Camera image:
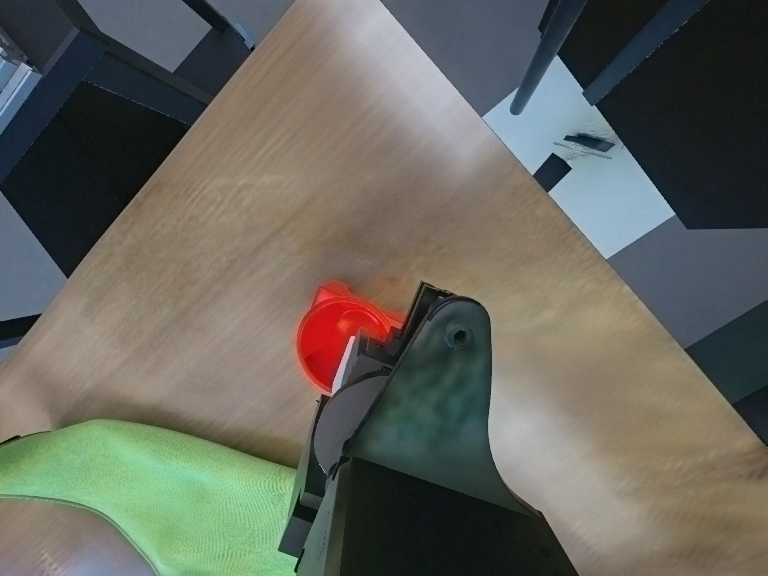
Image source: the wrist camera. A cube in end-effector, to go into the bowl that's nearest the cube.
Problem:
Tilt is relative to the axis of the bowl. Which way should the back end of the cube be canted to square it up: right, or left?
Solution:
It should be canted left.
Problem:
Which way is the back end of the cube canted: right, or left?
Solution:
It's canted right.
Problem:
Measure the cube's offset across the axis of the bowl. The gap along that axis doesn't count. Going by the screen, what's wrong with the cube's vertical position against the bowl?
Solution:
It's low
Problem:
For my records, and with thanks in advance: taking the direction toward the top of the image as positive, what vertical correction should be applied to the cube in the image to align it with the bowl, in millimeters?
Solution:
+5.0 mm
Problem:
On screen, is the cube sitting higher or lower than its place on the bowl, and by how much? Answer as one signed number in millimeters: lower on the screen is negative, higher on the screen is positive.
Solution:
-5.0 mm
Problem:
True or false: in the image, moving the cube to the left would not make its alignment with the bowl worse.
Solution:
True
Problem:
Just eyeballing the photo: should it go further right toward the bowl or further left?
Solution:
It should go further left.
